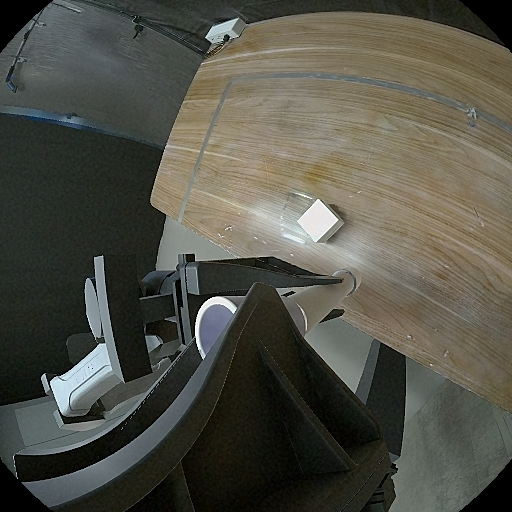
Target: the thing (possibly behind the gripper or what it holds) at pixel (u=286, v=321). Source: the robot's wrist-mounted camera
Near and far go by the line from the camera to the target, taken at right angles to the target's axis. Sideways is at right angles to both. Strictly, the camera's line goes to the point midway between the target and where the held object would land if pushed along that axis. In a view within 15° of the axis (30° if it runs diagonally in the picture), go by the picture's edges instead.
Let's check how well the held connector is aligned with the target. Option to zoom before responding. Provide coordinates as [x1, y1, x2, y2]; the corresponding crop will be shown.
[190, 280, 330, 420]
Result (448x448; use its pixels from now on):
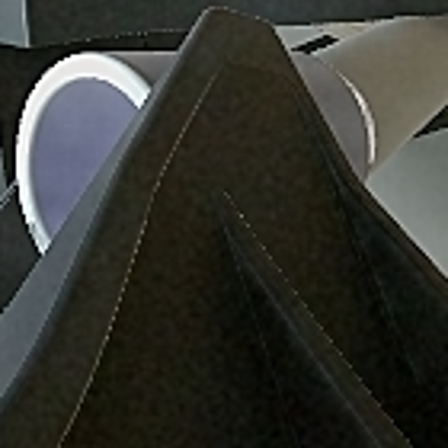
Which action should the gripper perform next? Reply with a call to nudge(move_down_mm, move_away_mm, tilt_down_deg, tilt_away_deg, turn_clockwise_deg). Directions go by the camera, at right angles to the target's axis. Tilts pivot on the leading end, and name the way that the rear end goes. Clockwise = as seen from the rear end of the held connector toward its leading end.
nudge(0.2, 0.3, 11, 0, 0)
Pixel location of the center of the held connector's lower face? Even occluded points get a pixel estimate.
(286,145)
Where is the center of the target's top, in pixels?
(307,133)
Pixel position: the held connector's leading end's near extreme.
(359,98)
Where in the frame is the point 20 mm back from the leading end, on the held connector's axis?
(210,161)
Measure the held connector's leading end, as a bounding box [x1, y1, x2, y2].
[212, 49, 371, 239]
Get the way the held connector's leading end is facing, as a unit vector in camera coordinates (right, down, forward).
[0.65, 0.12, 0.75]
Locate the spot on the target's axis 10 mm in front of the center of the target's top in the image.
(280,150)
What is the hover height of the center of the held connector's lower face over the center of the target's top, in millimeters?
8.3
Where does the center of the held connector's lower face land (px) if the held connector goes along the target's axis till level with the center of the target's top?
(307,131)
